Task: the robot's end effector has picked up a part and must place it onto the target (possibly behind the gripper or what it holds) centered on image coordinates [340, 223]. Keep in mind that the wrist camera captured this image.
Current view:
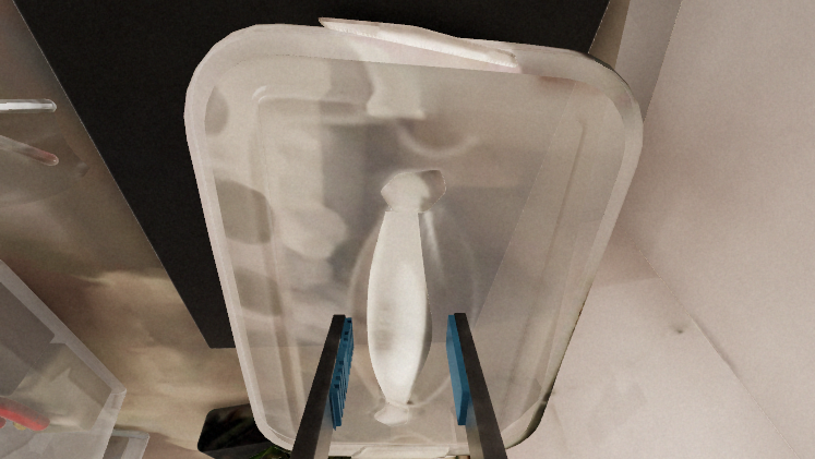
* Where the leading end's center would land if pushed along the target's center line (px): (404, 255)
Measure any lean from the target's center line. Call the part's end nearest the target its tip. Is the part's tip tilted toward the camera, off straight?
No.
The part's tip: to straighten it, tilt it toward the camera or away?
Toward, by 15°.
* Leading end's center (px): (408, 305)
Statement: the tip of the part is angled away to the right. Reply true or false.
true
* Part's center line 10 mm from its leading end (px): (408, 318)
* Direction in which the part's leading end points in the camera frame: [-0.04, -0.48, 0.88]
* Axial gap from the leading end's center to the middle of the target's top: 38 mm
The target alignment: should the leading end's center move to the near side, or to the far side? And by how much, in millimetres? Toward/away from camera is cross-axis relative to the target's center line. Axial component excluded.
27 mm to the near side
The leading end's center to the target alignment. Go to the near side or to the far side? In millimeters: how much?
27 mm to the near side
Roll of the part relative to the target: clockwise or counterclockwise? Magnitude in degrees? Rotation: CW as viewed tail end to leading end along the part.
2° counterclockwise
